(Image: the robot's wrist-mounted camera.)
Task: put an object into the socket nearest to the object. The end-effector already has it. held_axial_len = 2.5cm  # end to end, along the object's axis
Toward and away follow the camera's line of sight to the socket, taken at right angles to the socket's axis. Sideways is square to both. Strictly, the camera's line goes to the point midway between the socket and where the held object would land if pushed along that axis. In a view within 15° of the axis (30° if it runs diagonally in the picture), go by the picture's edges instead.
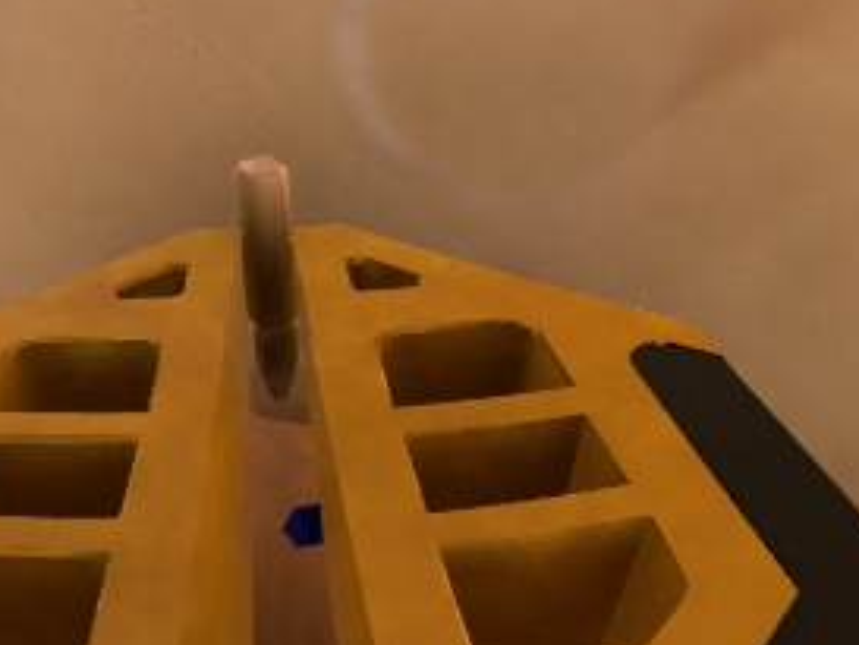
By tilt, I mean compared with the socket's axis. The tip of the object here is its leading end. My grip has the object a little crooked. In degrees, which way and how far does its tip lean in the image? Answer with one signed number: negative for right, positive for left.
13.3°
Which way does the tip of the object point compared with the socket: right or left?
Left
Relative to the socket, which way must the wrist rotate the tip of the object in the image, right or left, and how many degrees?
Right, 13.3 degrees
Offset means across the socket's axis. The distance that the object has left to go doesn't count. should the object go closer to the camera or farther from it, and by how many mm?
closer to the camera, 2.5 mm
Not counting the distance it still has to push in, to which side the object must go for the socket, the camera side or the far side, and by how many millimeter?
To the camera side, 2.5 mm.
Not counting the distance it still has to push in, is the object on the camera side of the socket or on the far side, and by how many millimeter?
On the far side, 2.5 mm.
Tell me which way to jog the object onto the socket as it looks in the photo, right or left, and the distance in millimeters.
Left, 2.9 millimeters
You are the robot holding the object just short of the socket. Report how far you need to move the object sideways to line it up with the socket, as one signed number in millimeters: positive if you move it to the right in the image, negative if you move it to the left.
-2.9 mm
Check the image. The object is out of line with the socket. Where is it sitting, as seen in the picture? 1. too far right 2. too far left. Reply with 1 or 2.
1
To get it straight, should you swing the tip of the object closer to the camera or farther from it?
farther
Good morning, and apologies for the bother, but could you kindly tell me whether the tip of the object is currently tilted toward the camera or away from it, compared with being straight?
Toward
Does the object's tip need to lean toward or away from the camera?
It needs to lean away from the camera.
